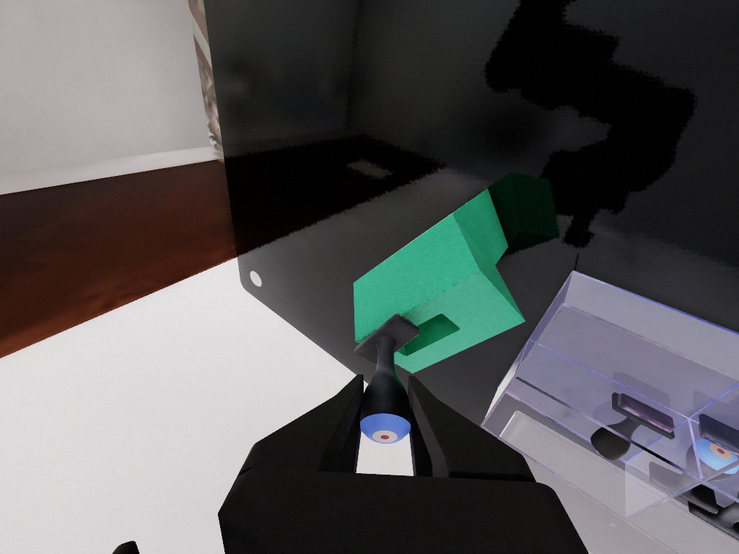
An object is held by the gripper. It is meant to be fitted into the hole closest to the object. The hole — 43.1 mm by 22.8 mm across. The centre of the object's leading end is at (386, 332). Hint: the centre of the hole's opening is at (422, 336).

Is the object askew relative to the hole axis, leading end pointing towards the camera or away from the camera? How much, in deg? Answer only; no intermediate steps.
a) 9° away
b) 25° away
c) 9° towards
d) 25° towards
a

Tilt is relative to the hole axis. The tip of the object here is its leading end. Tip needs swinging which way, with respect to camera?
Toward the camera.

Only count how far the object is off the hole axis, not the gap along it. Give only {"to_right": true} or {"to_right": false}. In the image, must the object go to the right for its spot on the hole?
{"to_right": true}

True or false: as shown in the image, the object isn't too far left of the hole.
False

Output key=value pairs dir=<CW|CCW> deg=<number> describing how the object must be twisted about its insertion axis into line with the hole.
dir=CW deg=11

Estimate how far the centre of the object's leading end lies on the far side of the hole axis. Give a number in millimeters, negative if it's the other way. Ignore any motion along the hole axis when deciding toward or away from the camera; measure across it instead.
-16

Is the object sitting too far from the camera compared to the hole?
No

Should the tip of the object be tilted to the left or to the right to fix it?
The tip should be tilted to the left.

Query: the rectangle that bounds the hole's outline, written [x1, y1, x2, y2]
[384, 312, 461, 356]

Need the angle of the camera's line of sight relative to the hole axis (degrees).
57

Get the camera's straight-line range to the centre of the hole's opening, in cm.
19.5 cm

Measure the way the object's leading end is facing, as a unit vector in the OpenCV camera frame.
[0.06, -0.59, 0.80]

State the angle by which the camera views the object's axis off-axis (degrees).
47

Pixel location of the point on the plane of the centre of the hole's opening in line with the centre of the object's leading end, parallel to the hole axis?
(385, 326)

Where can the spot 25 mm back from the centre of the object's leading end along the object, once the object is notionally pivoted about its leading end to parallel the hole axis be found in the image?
(391, 371)
